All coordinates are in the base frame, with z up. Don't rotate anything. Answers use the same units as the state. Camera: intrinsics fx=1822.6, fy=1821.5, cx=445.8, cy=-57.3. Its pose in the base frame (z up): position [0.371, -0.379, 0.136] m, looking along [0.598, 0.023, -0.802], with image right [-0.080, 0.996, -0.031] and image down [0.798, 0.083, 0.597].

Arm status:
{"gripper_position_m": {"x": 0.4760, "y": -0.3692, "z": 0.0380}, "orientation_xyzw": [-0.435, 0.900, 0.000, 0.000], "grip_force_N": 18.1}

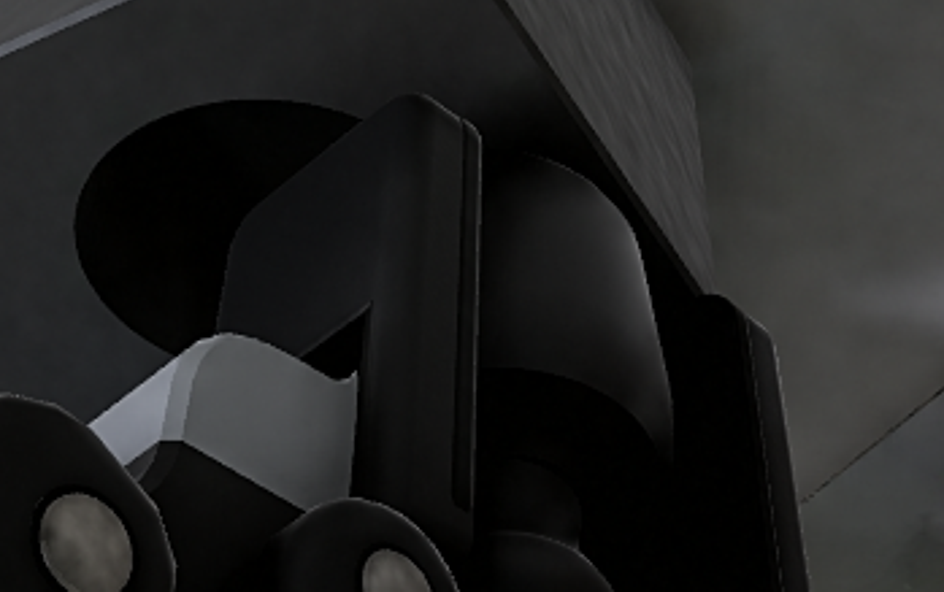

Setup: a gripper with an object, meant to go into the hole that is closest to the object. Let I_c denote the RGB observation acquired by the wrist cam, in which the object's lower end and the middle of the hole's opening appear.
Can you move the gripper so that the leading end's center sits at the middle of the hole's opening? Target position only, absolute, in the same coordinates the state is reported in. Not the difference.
{"x": 0.4776, "y": -0.3849, "z": 0.0352}
